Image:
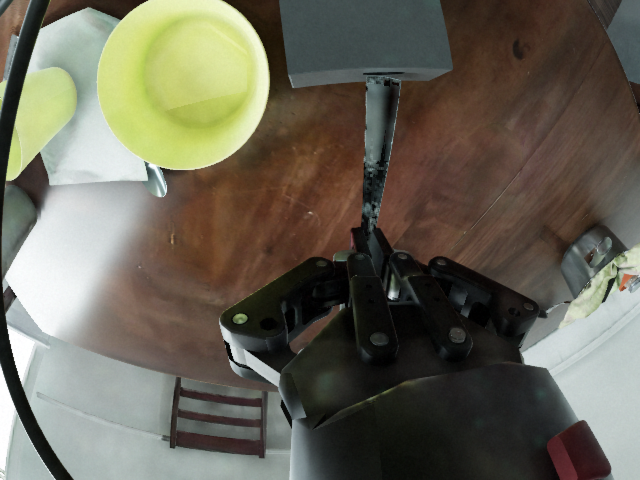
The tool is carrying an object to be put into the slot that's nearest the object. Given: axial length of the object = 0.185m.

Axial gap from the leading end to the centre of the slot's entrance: 2 mm
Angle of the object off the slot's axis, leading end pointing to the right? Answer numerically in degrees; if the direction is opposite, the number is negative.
+11
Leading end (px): (383, 76)
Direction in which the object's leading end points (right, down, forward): [0.03, -0.86, -0.50]
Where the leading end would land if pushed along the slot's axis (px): (383, 73)
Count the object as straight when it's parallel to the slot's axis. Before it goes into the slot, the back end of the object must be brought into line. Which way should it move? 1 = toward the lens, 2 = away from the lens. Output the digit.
1
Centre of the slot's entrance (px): (383, 73)
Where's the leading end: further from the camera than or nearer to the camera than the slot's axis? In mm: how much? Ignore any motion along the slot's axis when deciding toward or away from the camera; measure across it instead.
Hard to tell from this view: probably between 9 mm nearer and 1 mm further. A closer look or another angle would help.
